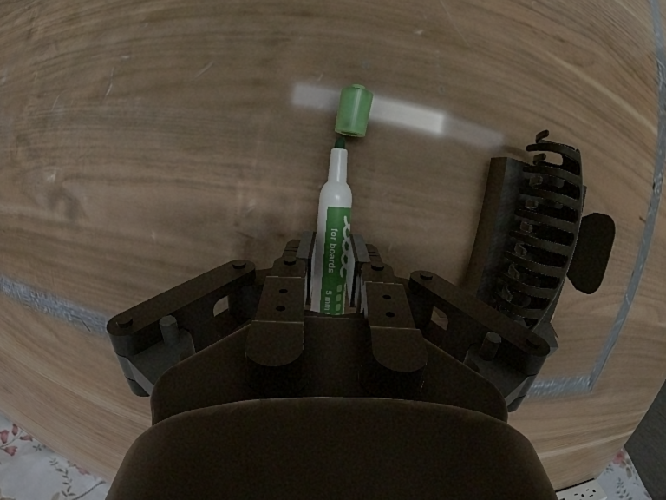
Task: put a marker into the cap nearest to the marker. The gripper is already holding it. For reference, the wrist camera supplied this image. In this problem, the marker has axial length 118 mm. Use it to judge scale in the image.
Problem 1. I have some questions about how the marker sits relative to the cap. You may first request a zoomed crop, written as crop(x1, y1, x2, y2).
crop(280, 110, 380, 210)
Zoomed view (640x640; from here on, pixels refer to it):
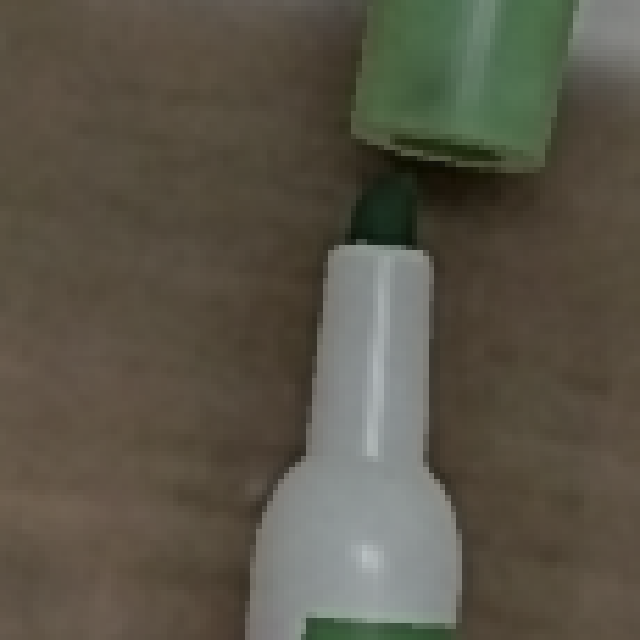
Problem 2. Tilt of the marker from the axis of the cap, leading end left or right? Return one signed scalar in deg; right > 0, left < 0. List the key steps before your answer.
Leading end at (397, 169)
30 mm back along its center line: (368, 551)
If it were straight, that would be at (328, 545)
The difference has a component of 41.0 px right
At about 12.92 px/mm, that's 41.0 / 12.92 = 3.2 mm
Its back end leans asin(3.2 / 30) = 6° that way, so its leading end points left
Final answer: -6
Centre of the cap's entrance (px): (446, 149)
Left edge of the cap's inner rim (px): (387, 138)
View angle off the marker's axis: 79°
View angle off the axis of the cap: 82°
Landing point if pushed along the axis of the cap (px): (404, 130)
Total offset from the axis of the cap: 7.1 mm
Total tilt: 7°
